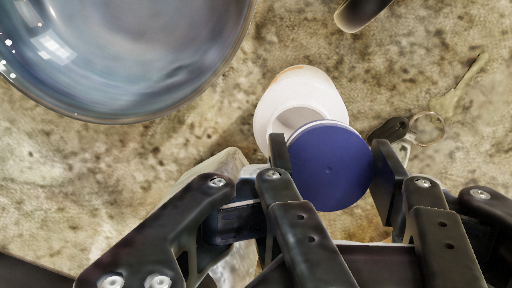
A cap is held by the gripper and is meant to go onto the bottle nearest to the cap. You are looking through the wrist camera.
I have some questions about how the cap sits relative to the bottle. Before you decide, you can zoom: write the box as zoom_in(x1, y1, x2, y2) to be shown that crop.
zoom_in(240, 40, 440, 240)
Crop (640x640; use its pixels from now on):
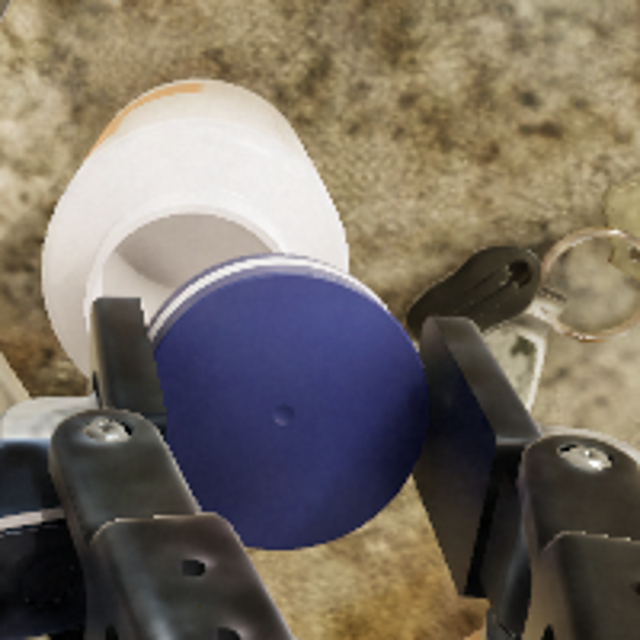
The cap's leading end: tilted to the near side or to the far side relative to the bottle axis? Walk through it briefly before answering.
Leading end at (268, 390)
10 mm back along its center line: (279, 408)
If it were straight, that would be at (271, 414)
The difference has a component of 5.0 px to the near side
At about 6.89 px/mm, that's 5.0 / 6.89 = 0.7 mm
Its tail end leans asin(0.7 / 10) = 4° that way, so its leading end points to the far side
So: Far side
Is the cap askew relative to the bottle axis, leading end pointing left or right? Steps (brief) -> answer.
Leading end at (268, 390)
10 mm back along its center line: (279, 408)
If it were straight, that would be at (271, 414)
The difference has a component of 8.0 px right
At about 7.45 px/mm, that's 8.0 / 7.45 = 1.1 mm
Its tail end leans asin(1.1 / 10) = 6° that way, so its leading end points left
So: Left
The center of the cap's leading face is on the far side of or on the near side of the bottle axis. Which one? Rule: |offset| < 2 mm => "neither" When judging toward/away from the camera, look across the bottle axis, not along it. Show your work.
Leading end at (268, 390), bottle at (191, 310)
Gap along the axis ≈ 4.9 mm
Pushed straight on, it lands at (266, 379)
Its miss has a component of 72.4 px to the far side
Scale that way ≈ 6.47 px/mm
Offset = 72.4 / 6.47 = 11.2 mm
So: Far side
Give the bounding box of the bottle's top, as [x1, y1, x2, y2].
[83, 203, 301, 412]
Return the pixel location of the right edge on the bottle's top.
(302, 304)
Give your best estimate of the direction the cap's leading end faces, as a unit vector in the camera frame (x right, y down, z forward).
[0.02, -0.21, 0.98]
